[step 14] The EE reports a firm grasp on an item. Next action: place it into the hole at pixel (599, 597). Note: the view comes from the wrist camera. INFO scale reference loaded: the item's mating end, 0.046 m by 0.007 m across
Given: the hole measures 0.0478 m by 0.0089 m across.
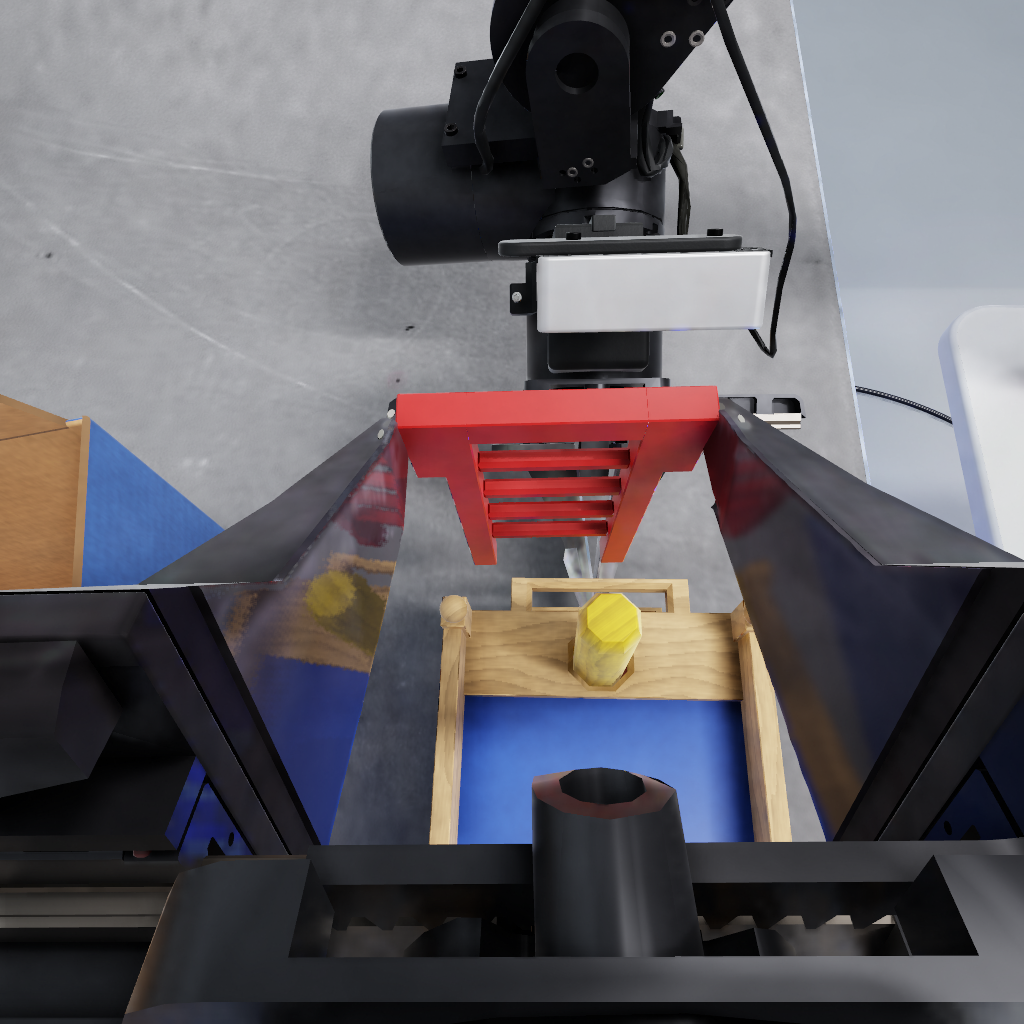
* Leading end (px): [547, 557]
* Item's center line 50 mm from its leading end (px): [551, 503]
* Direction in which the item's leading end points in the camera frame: [0.03, 0.33, 0.94]
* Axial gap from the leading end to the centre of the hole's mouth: 27.4 mm
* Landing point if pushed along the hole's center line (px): [548, 582]
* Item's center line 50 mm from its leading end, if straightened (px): [545, 491]
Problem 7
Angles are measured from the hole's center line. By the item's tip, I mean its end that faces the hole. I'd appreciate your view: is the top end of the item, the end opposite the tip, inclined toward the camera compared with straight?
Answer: Yes
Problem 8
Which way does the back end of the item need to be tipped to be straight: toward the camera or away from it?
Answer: The back end needs to be tipped away from the camera.
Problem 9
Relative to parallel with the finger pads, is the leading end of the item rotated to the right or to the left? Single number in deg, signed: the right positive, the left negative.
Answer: -1
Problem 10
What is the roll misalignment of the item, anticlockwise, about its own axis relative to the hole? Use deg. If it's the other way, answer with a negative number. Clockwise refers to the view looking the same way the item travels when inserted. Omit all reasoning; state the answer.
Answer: 2
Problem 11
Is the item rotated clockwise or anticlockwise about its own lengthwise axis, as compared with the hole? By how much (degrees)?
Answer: Anticlockwise, 2 degrees
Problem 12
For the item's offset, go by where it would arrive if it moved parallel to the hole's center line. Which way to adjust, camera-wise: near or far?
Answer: Near.
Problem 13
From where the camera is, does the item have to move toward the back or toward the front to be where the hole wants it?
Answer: front
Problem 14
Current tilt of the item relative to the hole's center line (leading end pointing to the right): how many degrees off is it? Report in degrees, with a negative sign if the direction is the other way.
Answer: -2
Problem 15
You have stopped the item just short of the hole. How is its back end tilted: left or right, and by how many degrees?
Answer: Right, 2°
